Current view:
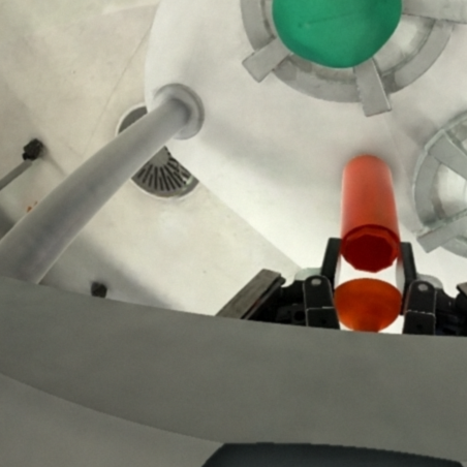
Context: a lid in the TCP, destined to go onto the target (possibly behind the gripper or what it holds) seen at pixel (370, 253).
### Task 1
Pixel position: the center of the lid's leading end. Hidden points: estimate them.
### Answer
[366, 301]
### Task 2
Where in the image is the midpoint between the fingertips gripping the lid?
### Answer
[368, 254]
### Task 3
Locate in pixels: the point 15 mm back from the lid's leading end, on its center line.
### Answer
[365, 326]
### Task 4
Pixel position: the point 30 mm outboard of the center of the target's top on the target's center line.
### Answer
[367, 292]
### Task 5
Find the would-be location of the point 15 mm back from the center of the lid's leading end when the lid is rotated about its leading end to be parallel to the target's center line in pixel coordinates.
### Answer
[365, 324]
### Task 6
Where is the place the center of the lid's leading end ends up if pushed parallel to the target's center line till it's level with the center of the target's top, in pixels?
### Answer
[369, 257]
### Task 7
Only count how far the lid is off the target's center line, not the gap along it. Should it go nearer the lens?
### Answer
Yes
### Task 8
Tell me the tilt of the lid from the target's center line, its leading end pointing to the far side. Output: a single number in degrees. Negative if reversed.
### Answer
-4
